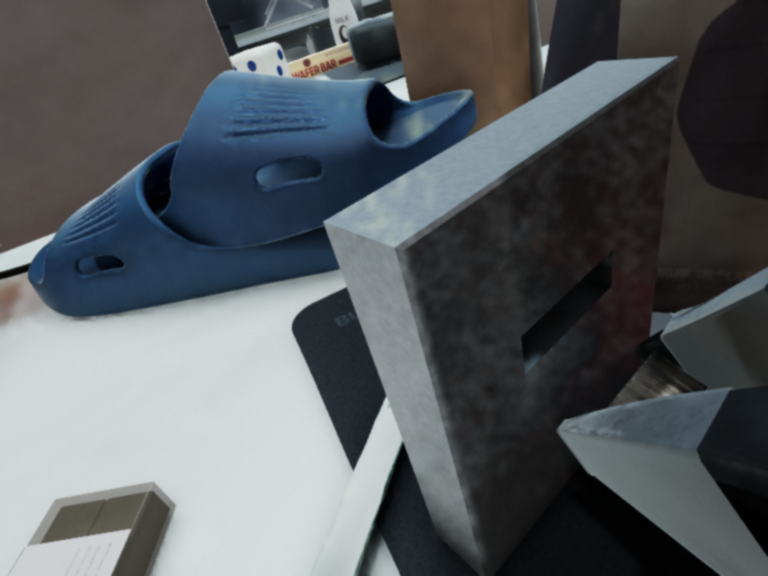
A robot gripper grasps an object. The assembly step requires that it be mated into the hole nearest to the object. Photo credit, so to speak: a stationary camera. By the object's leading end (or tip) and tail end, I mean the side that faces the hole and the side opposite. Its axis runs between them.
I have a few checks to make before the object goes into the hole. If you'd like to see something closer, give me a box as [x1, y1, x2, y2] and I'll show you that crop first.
[420, 236, 760, 576]
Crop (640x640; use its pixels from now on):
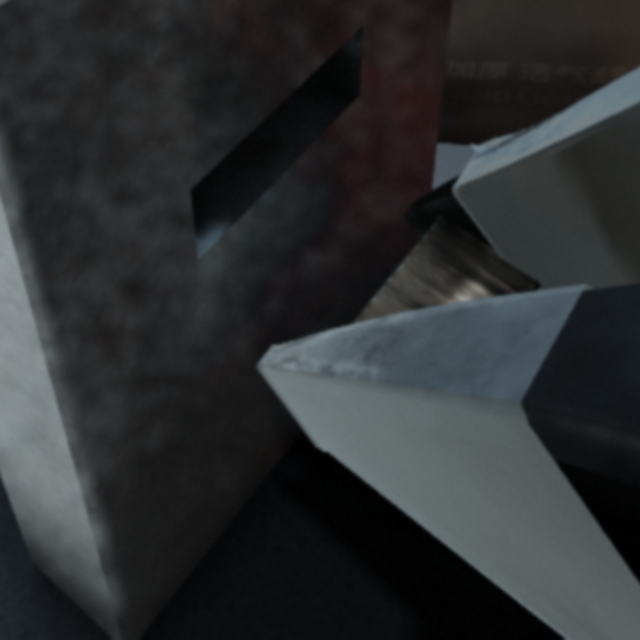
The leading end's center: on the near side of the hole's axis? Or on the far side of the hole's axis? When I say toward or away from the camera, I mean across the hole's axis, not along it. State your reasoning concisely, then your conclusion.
Leading end at [367, 302], hole at [284, 137]
Gap along the axis ≈ 10.2 mm
Pushed straight in, it lands at [287, 264]
Its miss has a component of 54.2 px to the far side
Scale that way ≈ 3.4 px/mm
Offset = 54.2 / 3.4 = 15.9 mm
Answer: Far side
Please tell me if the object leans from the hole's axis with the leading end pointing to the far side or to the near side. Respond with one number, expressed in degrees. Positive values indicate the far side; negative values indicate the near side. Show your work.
If it were straight, the object would be seen about 74° from end-on
It's seen about 90° from end-on
Its tail end leans 90 - 74 = 16° to the far side, so its leading end points to the near side
Answer: -16
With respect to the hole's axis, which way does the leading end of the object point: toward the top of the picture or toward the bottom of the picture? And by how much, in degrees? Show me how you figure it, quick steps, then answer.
Leading end at [367, 302]
10 mm back along its center line: [450, 361]
If it were straight, that would be at [458, 345]
The difference has a component of 19.9 px toward the bottom of the picture
At about 8.92 px/mm, that's 19.9 / 8.92 = 2.2 mm
Its tail end leans asin(2.2 / 10) = 13° that way, so its leading end points toward the top of the picture
Answer: 13° up
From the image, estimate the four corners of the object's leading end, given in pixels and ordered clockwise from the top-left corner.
[439, 214], [419, 239], [291, 397], [307, 376]
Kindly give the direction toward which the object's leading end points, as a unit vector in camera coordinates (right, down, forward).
[-0.68, -0.55, 0.49]
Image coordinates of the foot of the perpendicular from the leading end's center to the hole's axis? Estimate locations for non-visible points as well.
[374, 170]
